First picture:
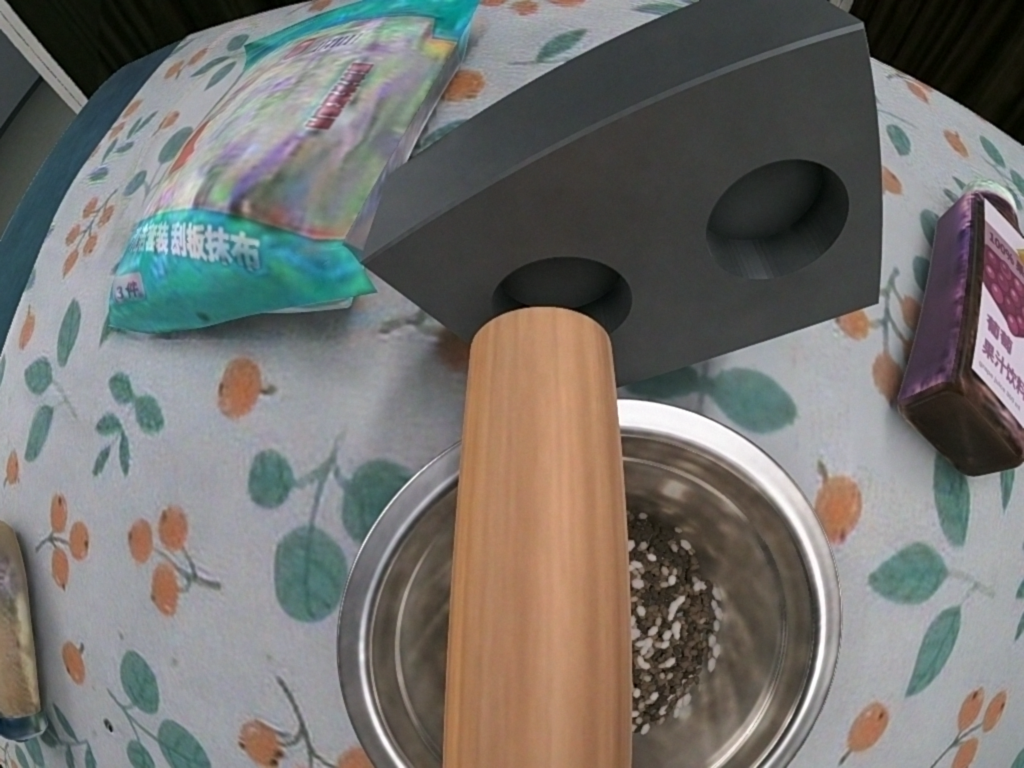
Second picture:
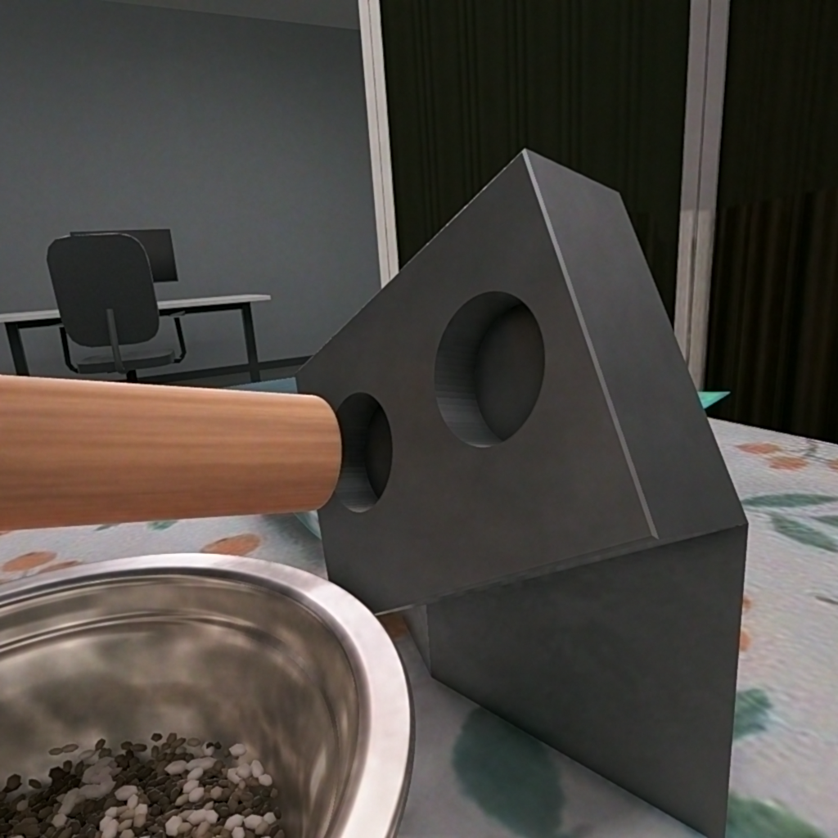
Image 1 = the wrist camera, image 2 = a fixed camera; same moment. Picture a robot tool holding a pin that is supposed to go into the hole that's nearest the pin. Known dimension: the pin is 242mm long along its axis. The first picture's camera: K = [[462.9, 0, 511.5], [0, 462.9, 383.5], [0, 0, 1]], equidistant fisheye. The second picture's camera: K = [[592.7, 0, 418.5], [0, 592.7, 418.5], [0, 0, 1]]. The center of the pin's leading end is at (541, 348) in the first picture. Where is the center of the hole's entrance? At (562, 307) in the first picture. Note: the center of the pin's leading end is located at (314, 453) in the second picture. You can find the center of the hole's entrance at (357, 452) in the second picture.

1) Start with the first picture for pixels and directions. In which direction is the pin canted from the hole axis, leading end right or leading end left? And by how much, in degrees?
right, 1 degree
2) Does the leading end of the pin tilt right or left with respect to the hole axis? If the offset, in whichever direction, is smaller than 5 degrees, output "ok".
ok
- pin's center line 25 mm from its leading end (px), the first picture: (542, 476)
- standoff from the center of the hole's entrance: 0.009 m
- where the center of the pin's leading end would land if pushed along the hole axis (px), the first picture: (540, 312)
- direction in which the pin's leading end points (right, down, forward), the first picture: [0.02, -0.86, 0.50]
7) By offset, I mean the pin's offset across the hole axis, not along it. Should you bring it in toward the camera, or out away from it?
In toward the camera
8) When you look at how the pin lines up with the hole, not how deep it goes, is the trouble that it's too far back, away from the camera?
Yes
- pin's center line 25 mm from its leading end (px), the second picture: (205, 453)
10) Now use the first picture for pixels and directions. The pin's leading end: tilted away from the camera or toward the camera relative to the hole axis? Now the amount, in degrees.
0 degrees
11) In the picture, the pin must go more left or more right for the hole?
More right
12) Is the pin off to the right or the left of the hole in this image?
The left
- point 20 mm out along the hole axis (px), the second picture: (278, 452)
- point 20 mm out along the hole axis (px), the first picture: (567, 397)
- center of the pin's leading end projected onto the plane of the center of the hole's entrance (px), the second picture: (347, 453)
